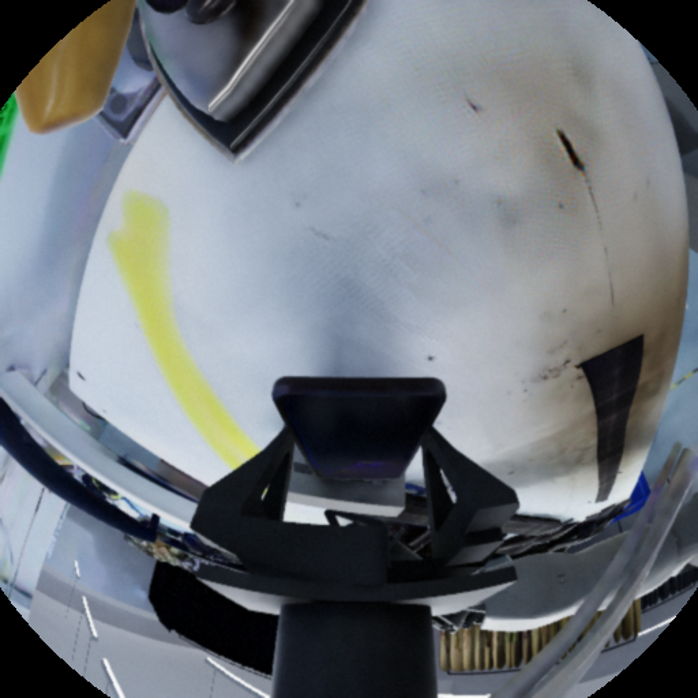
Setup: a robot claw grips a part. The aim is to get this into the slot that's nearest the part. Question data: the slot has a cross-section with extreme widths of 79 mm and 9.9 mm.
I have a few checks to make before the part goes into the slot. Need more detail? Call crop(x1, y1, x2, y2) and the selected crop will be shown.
crop(220, 260, 520, 560)
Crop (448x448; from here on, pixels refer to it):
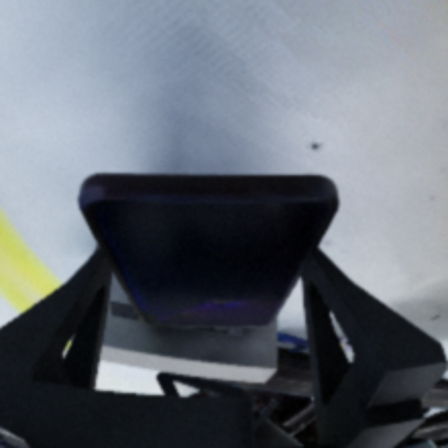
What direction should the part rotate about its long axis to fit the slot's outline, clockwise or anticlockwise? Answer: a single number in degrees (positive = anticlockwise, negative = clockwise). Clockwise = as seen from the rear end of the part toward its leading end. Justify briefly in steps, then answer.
Across its leading end, its midline runs from [149, 319] to [264, 320]
Matched to the slot, that would run from [149, 315] to [264, 325]
So it's rolled about 5° anticlockwise
=> -5
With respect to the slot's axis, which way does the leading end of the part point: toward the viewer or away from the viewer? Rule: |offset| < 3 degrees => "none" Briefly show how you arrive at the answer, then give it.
If it were straight, the part would be seen about 25° from end-on
It's seen about 13° from end-on
Its rear end leans 25 - 13 = 12° toward the viewer, so its leading end points away from the viewer
=> away
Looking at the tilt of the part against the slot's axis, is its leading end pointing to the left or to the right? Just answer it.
right
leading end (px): [206, 321]
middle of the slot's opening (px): [171, 318]
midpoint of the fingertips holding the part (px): [207, 256]
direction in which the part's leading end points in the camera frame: [0.02, 0.62, 0.79]
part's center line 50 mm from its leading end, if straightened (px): [222, 283]
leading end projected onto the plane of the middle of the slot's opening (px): [205, 325]
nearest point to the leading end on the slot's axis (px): [172, 314]
